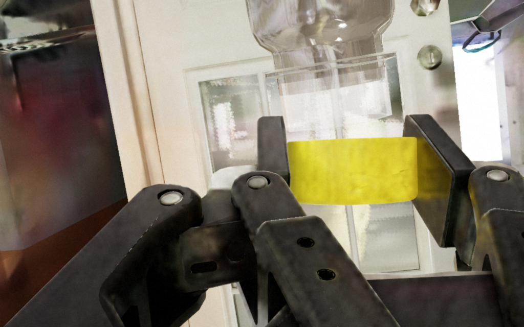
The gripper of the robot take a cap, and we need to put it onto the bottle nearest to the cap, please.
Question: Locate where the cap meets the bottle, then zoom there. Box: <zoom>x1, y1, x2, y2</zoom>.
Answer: <zoom>230, 30, 470, 270</zoom>
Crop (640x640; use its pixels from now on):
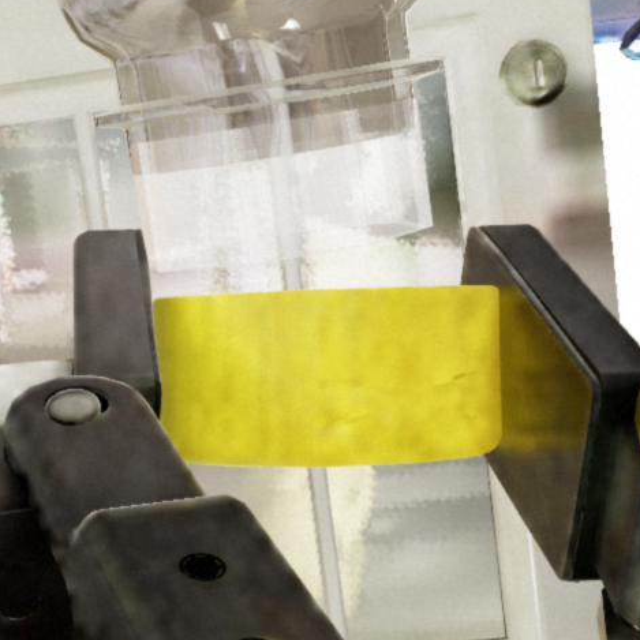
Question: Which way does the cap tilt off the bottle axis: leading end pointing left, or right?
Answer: Right
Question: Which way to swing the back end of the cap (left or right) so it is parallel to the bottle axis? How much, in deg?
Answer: Right, 6°
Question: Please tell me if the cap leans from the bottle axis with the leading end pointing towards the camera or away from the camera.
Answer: Away
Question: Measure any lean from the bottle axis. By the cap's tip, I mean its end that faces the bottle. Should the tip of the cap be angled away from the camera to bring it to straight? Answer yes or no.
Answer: no
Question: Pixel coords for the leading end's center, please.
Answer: [322, 292]
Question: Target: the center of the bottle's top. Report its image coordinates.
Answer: [286, 246]
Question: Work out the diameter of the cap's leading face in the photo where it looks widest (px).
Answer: 345 px
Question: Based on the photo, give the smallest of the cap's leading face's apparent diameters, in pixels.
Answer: 9 px
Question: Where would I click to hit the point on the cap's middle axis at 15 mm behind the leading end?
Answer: [327, 441]
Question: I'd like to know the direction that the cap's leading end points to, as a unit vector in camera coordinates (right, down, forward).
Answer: [-0.03, -1.00, -0.02]
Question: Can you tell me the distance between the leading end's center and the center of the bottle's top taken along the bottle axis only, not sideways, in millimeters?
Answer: 5.1 mm
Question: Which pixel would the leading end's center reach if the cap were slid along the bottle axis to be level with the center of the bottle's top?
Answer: [316, 242]
